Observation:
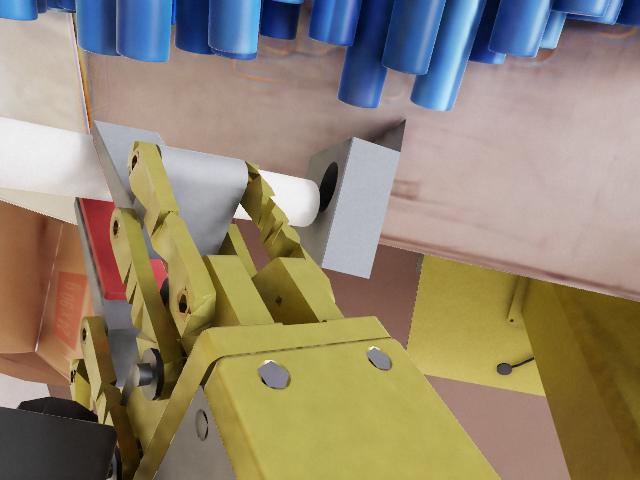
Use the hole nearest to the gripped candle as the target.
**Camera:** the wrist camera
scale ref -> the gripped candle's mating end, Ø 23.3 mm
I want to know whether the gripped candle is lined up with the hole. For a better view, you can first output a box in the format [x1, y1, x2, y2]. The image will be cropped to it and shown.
[230, 120, 390, 280]
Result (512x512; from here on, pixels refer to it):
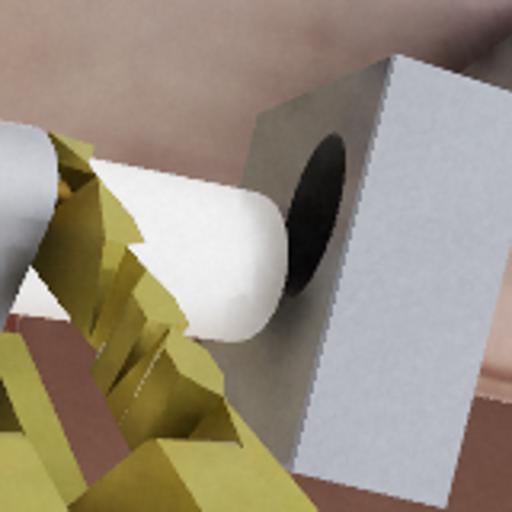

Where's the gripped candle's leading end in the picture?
[247, 268]

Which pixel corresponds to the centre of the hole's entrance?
[311, 215]

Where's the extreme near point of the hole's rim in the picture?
[336, 220]

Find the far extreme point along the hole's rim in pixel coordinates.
[288, 210]

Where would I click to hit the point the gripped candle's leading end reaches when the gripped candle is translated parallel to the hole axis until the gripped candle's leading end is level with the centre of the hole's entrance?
[286, 278]

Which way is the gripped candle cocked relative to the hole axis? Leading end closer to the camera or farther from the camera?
farther

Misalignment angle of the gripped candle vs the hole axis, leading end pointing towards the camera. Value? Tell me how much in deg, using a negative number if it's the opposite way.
-20

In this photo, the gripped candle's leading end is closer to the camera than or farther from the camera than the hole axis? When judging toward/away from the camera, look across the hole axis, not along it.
farther

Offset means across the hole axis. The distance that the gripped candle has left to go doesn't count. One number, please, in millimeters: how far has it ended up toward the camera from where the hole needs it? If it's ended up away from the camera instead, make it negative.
-4 mm

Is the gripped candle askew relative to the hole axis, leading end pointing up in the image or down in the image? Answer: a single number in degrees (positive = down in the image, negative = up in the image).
-4
